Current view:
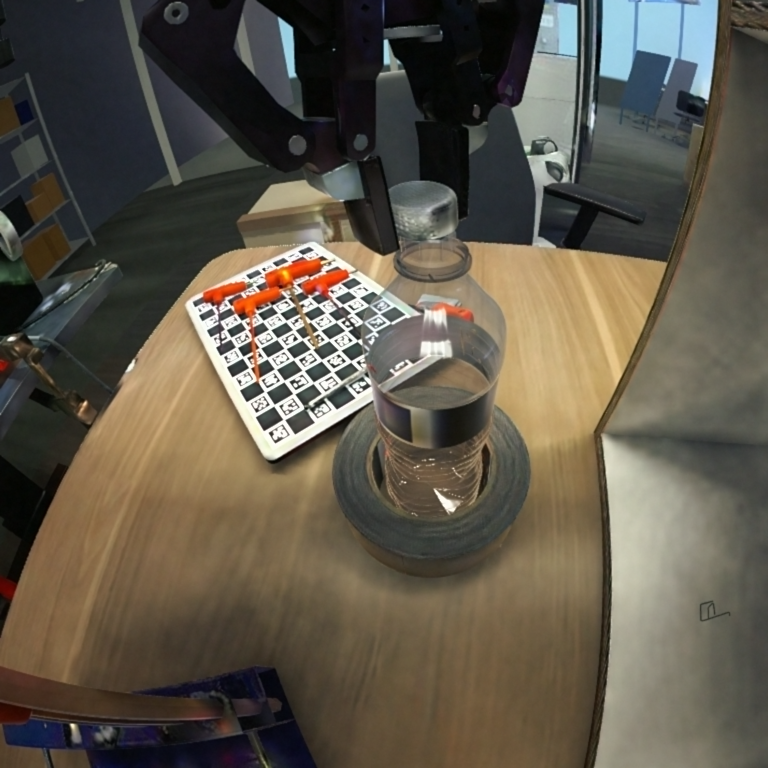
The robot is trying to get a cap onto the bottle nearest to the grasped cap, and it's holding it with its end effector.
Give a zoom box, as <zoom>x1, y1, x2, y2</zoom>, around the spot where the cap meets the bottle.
<zoom>370, 160, 490, 280</zoom>
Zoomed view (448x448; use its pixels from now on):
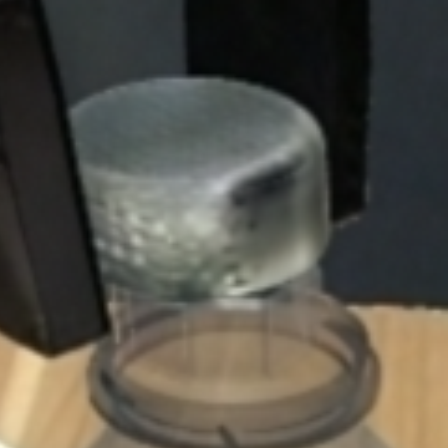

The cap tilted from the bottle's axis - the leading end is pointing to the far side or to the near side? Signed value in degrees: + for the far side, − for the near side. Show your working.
If it were straight, the cap would be seen about 65° from end-on
It's seen about 60° from end-on
Its back end leans 65 - 60 = 5° to the near side, so its leading end points to the far side
Answer: 5

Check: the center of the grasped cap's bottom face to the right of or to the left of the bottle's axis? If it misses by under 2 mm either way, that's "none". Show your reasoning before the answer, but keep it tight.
Leading end at x=195, y=229, bottle at x=212, y=262
Gap along the axis ≈ 2.4 mm
Pushed straight on, it lands at x=196, y=250
Its miss has a component of 15.0 px left
Scale that way ≈ 10.2 px/mm
Offset = 15.0 / 10.2 = 1.5 mm
Answer: none

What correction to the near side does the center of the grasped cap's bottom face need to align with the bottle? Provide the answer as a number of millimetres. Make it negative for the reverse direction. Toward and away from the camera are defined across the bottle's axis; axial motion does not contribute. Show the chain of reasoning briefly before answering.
Leading end at x=195, y=229, bottle at x=212, y=262
Gap along the axis ≈ 2.4 mm
Pushed straight on, it lands at x=196, y=250
Its miss has a component of 13.0 px to the far side
Scale that way ≈ 4.43 px/mm
Offset = 13.0 / 4.43 = 2.9 mm
Answer: 2.9

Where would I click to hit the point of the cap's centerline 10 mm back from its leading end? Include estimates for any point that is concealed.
x=190, y=139

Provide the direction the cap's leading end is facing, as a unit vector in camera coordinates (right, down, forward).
[0.10, 0.60, 0.79]
